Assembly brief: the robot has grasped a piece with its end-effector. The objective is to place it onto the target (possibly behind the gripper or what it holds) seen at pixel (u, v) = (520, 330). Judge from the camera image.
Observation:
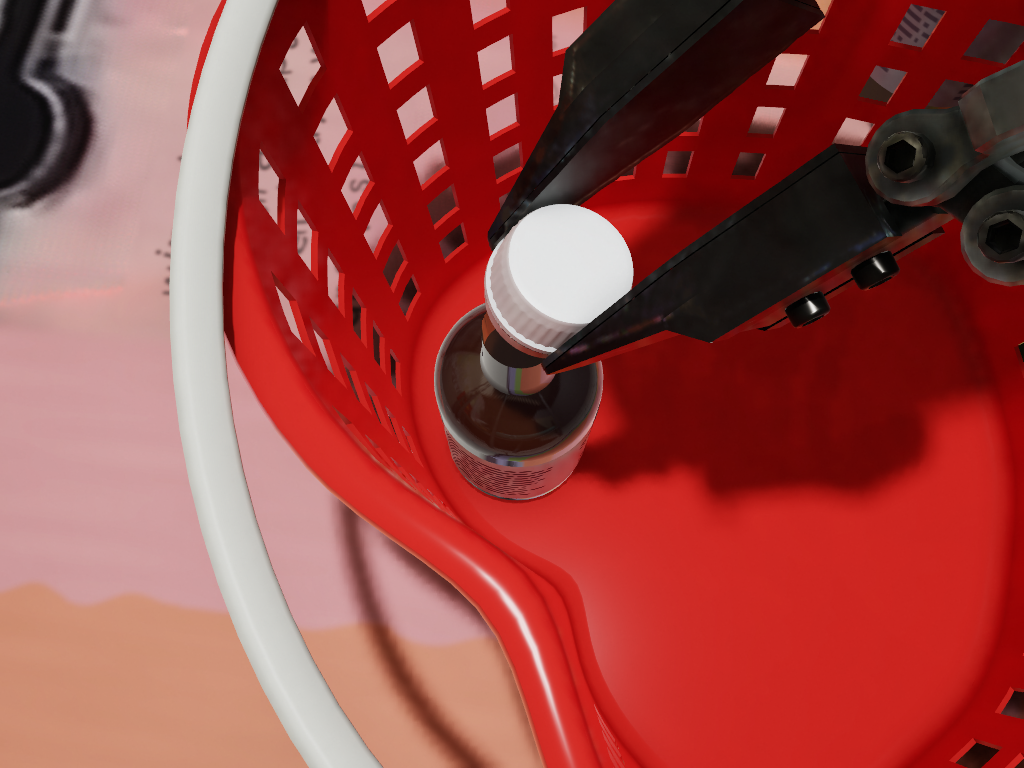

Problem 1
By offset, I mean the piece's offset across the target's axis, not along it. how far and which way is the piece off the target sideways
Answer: 3.8 mm right

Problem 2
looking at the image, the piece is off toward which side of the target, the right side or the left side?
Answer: the right side

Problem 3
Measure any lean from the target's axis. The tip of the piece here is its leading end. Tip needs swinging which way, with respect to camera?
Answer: Away from the camera.

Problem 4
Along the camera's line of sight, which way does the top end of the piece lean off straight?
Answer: Away from the camera

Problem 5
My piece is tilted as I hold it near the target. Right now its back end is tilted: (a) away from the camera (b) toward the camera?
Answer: a

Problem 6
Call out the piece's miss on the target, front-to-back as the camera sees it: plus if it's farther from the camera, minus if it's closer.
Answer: +1.4 mm

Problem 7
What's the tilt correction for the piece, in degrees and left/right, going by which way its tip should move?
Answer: 14° right

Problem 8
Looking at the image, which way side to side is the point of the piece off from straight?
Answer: Left

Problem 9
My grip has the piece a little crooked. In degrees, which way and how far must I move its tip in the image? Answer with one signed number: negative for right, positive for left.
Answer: -14°
